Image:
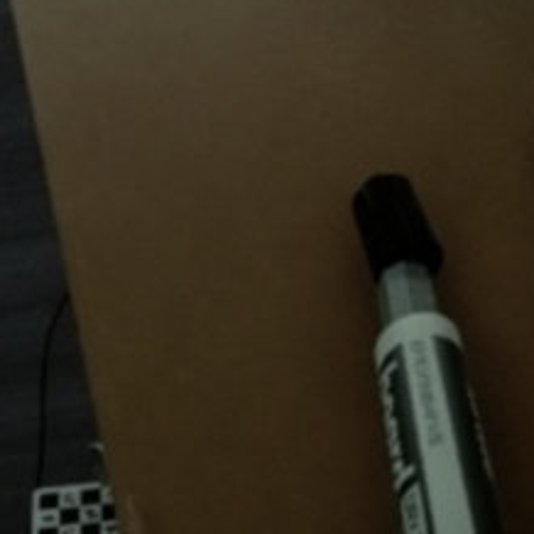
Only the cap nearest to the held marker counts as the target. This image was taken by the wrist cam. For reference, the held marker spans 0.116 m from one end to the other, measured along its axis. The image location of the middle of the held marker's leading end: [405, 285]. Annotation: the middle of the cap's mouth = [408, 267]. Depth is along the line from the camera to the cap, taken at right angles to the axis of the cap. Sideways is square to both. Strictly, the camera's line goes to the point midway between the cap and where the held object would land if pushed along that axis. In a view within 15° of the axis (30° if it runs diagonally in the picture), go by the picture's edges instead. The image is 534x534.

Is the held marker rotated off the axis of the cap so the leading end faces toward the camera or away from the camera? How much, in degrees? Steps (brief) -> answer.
If it were straight, the held marker would be seen about 49° from end-on
It's seen about 33° from end-on
Its rear end leans 49 - 33 = 16° toward the camera, so its leading end points away from the camera
Answer: Away, 16 degrees

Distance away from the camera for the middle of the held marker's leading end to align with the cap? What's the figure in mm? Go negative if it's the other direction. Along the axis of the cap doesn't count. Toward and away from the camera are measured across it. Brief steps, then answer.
Leading end at [405, 285], cap at [408, 267]
Gap along the axis ≈ 3.7 mm
Pushed straight in, it lands at [401, 274]
Its miss has a component of 3.5 px away from the camera
Scale that way ≈ 2.8 px/mm
Offset = 3.5 / 2.8 = 1.2 mm
Answer: -1.2

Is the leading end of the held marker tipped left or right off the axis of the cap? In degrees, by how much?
Right, 5 degrees

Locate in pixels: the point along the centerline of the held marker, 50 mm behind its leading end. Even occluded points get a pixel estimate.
[431, 419]

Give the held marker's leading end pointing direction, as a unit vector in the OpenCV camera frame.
[-0.01, -0.66, 0.75]

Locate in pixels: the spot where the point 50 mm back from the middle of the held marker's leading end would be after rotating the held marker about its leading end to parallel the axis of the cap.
[469, 454]
